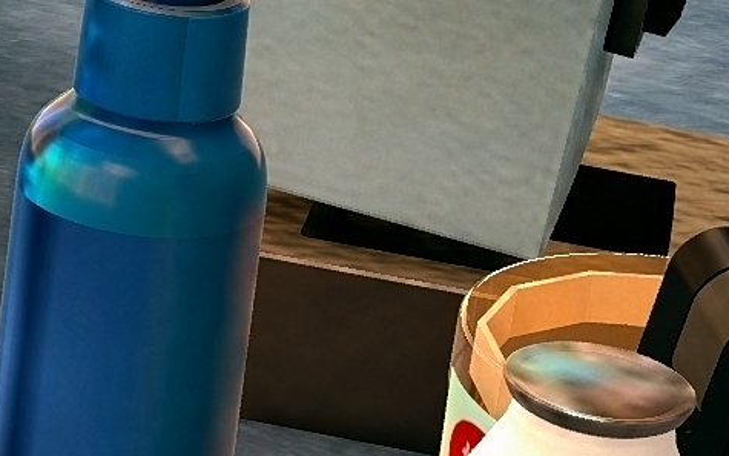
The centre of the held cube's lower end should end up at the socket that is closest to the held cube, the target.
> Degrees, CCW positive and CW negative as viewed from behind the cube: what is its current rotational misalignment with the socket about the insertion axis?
-4°

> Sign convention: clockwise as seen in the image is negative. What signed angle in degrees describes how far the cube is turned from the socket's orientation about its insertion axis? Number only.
-4

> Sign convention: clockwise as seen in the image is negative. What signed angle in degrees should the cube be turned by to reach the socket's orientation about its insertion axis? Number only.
4

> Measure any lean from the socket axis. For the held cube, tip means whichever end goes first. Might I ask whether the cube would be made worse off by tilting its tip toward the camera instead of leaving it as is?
No

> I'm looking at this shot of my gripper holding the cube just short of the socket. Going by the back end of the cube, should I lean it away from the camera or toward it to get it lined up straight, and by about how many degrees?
Away from the camera, 12°

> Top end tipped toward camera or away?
toward

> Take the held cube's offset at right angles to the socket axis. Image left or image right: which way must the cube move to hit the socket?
Image right

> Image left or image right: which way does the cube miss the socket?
Image left

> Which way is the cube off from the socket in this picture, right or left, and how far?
Left, 19.9 mm

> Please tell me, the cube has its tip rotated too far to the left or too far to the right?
Too far to the left.

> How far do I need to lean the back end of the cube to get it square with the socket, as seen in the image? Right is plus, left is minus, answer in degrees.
-3°

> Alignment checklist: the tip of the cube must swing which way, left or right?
right
